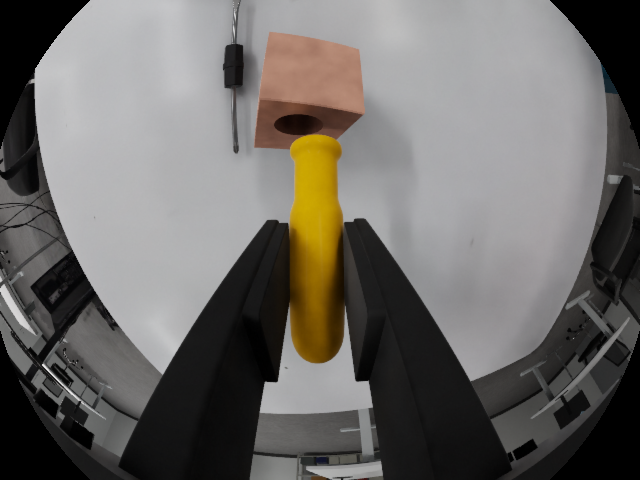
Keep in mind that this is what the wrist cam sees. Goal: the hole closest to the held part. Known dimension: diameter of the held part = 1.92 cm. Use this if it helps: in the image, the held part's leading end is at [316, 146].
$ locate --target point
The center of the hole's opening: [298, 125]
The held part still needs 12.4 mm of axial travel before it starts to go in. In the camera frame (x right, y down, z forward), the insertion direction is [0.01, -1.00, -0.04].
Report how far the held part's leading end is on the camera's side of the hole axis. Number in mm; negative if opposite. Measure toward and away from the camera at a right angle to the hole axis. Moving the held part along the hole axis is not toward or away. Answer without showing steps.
7
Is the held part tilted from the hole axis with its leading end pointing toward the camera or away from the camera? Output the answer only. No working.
Away
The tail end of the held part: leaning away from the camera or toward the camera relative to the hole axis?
Toward
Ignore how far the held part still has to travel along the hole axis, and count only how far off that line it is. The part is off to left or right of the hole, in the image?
Right
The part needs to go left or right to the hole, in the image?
Left
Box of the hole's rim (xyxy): [274, 114, 323, 135]
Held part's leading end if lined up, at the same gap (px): [297, 152]
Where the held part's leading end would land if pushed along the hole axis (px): [316, 118]
